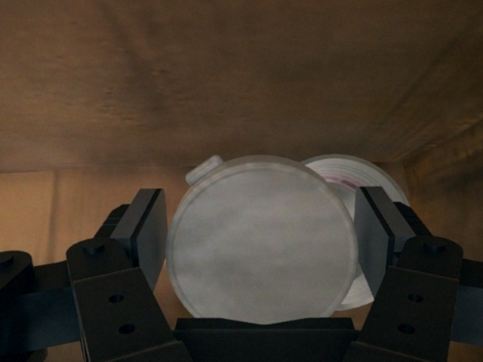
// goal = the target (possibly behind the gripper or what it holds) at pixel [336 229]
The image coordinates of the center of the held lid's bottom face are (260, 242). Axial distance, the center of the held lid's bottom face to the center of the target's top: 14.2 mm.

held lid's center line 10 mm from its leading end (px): (261, 255)
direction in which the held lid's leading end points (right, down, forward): [0.02, -0.24, 0.97]
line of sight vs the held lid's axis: 21°
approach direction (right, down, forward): [0.04, 0.15, 0.99]
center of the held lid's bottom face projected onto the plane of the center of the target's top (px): (260, 244)
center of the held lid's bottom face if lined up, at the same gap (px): (343, 227)
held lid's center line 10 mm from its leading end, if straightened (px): (260, 242)
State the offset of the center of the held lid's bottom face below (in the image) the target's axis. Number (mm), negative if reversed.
5
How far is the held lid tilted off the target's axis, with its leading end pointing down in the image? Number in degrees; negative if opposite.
-23
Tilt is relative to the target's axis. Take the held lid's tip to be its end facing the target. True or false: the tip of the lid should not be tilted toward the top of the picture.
True
